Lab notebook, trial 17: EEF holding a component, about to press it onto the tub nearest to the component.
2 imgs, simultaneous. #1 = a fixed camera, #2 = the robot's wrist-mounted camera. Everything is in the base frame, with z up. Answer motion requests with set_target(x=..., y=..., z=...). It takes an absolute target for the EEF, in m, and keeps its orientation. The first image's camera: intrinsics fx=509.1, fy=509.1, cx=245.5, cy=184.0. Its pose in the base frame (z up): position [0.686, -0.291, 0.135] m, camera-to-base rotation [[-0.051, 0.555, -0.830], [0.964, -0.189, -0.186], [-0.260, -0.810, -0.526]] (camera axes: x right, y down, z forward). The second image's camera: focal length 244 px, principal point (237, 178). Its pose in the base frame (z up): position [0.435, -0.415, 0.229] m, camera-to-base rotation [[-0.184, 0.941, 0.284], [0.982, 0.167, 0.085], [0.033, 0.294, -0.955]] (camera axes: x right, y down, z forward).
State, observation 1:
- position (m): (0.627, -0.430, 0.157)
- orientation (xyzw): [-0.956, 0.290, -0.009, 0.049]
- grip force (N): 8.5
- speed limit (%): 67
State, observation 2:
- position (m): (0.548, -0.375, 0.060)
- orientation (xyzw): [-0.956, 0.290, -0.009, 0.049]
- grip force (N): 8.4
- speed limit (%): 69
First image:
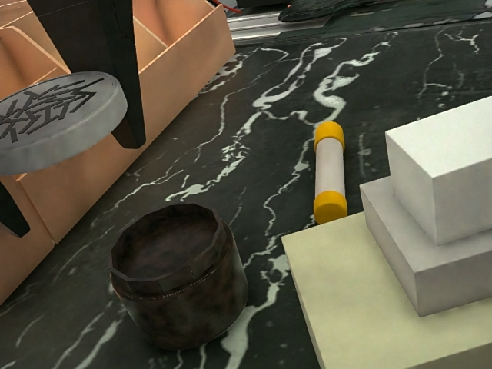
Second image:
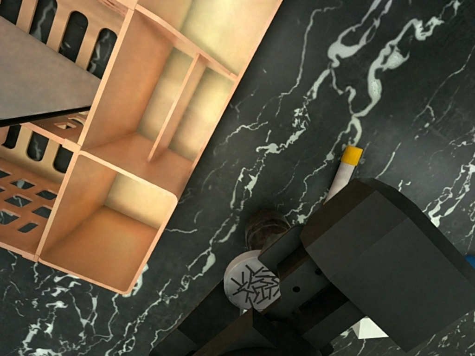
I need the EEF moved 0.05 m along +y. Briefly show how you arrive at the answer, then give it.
Now at (0.548, -0.375, 0.060)
Move by (0.000, 0.050, 0.000)
x: 0.548 + 0.000 = 0.548
y: -0.375 + 0.050 = -0.325
z: 0.060 + 0.000 = 0.060
Answer: set_target(x=0.548, y=-0.325, z=0.060)
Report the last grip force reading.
8.4 N
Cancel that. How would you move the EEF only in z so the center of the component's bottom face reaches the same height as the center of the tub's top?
set_target(x=0.548, y=-0.375, z=0.012)
